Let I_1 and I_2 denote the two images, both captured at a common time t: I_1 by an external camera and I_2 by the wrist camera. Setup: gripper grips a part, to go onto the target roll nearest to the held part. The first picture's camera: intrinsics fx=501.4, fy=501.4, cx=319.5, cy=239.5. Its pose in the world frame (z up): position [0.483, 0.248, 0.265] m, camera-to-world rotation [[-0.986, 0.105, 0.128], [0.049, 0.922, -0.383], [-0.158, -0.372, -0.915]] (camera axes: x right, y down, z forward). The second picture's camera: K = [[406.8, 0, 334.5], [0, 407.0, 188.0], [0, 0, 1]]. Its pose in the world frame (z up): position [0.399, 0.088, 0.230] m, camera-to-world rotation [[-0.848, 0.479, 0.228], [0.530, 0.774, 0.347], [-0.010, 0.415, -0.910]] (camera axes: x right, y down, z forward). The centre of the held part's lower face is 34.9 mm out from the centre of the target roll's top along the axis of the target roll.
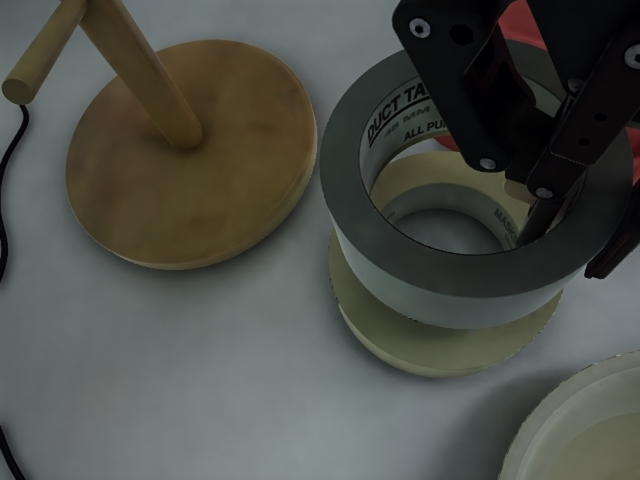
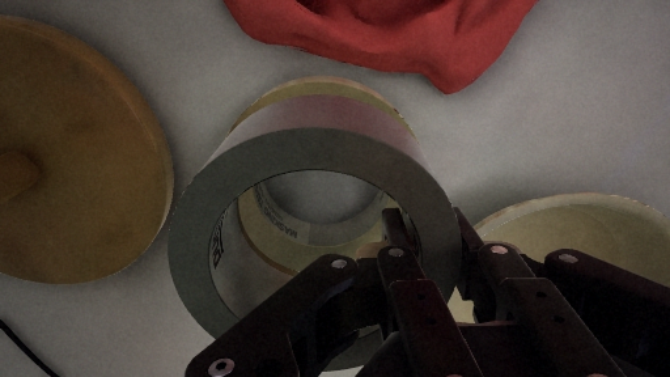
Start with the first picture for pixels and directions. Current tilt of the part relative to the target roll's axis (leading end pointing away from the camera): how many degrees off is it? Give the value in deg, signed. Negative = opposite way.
0
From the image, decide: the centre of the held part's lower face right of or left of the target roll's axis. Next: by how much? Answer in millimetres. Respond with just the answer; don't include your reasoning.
2.6 mm right
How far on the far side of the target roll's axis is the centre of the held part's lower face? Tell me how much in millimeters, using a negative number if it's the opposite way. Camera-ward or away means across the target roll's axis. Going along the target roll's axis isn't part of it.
6.2
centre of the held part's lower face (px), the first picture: [456, 210]
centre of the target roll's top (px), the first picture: [442, 250]
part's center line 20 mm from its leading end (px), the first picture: [461, 188]
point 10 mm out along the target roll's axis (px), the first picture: [443, 243]
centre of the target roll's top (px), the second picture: [321, 188]
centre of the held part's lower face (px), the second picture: [320, 206]
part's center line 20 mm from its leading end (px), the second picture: [319, 229]
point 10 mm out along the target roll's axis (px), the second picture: [320, 196]
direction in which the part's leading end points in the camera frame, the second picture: [0.00, -0.42, 0.91]
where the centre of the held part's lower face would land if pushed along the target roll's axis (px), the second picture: [323, 177]
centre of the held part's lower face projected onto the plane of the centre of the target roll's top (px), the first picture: [450, 240]
